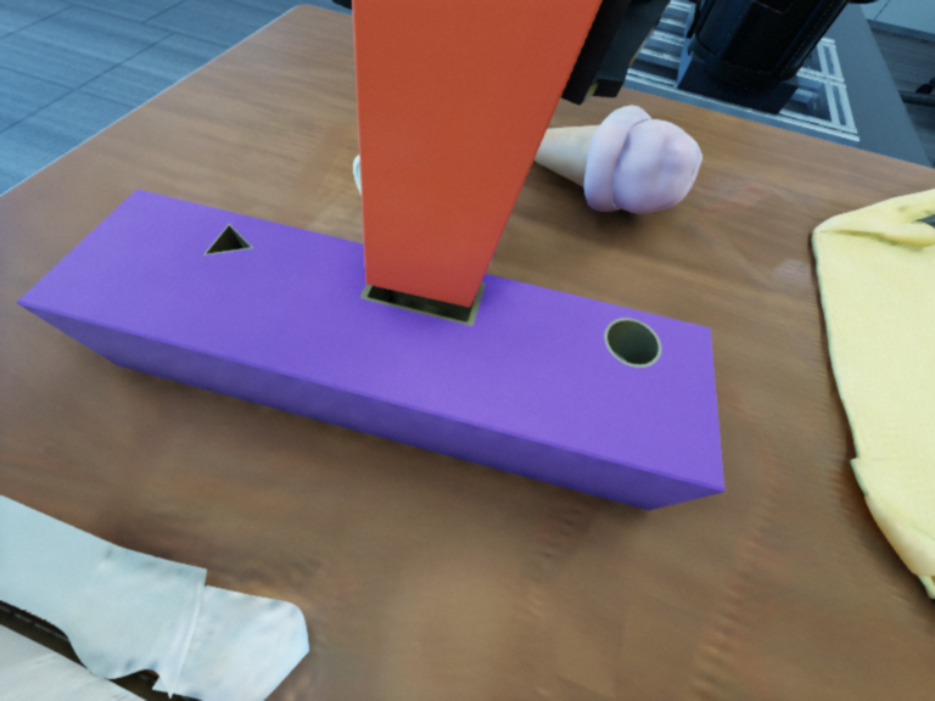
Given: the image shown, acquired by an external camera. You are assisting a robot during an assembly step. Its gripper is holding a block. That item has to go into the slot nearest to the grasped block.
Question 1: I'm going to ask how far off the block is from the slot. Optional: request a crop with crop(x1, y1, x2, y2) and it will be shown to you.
crop(210, 0, 670, 460)
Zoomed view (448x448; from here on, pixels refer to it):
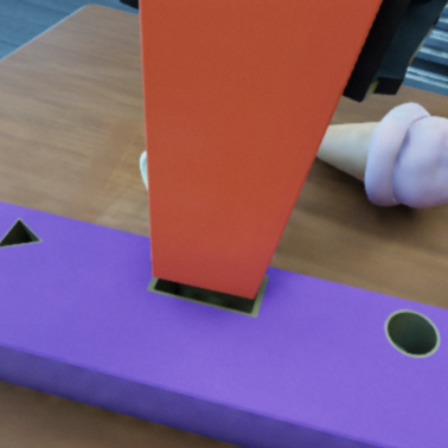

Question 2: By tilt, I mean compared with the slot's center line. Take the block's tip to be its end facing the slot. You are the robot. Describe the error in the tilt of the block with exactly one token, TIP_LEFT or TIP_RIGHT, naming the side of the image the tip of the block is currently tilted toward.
TIP_LEFT

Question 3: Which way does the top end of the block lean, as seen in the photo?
Right

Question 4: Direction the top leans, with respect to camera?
Toward the camera.

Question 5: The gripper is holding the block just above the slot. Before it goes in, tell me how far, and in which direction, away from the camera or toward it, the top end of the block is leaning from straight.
5 degrees, toward the camera

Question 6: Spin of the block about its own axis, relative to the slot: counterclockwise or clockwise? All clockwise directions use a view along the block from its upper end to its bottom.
Counterclockwise

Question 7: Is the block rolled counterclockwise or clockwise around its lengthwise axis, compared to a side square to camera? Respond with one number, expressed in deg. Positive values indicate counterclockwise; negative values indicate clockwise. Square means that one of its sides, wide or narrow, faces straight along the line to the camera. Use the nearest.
-1

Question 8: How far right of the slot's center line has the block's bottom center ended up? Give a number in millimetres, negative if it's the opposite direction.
-0.2

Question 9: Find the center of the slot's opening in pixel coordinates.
(209, 282)

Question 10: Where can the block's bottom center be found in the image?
(208, 269)

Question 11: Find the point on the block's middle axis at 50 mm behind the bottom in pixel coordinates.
(242, 85)

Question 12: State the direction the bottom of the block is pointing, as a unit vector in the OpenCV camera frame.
[-0.21, 0.41, 0.89]

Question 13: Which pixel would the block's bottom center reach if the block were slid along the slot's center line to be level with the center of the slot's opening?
(208, 281)
